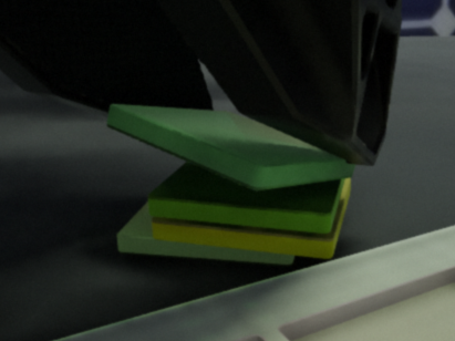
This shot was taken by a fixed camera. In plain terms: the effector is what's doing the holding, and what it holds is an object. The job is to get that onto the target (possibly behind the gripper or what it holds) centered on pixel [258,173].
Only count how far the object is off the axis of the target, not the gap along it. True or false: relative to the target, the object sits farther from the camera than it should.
False
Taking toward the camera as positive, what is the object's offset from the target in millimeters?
6.0 mm
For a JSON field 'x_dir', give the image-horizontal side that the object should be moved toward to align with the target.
right
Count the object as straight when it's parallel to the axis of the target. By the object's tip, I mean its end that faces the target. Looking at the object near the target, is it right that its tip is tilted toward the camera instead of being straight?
Yes
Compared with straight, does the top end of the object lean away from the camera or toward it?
away
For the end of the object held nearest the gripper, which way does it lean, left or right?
right
